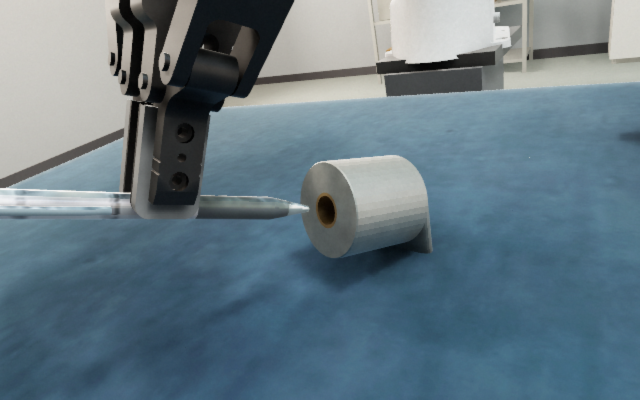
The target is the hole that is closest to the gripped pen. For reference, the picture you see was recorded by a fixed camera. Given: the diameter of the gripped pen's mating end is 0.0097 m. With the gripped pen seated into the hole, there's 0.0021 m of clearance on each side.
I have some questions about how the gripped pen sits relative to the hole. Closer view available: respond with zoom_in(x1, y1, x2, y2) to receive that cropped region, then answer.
zoom_in(230, 130, 360, 260)
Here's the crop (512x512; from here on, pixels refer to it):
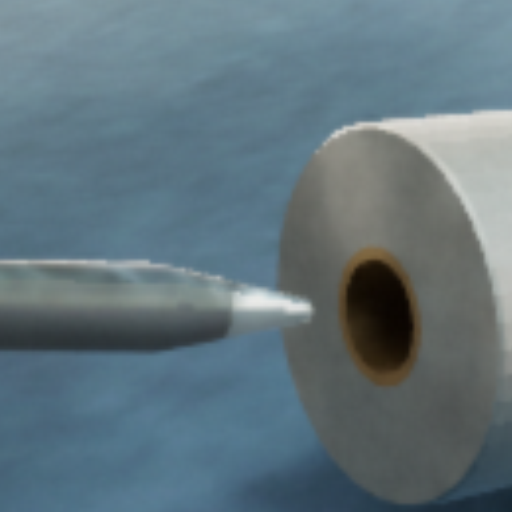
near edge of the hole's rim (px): (412, 311)
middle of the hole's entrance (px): (378, 316)
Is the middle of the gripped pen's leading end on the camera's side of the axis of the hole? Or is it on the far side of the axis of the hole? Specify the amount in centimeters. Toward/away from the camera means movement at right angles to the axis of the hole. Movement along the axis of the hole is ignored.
far side, 0.03 cm
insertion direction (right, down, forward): [0.82, -0.12, 0.56]
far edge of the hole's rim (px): (346, 321)
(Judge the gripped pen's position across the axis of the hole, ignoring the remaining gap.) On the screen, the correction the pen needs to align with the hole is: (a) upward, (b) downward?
(b) downward
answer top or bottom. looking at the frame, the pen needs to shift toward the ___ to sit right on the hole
bottom
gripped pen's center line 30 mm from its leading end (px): (77, 306)
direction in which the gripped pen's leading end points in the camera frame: [0.78, 0.03, 0.62]
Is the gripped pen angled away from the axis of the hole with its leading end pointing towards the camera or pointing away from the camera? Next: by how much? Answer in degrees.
away, 5°
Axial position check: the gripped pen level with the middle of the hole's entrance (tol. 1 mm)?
no
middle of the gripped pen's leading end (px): (304, 310)
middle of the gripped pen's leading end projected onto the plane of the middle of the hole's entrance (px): (374, 299)
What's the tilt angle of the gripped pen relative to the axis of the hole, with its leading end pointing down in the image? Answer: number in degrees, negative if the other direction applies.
8
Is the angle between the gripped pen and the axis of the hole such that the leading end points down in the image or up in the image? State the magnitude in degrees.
down, 8°
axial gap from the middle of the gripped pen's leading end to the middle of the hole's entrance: 0.99 cm
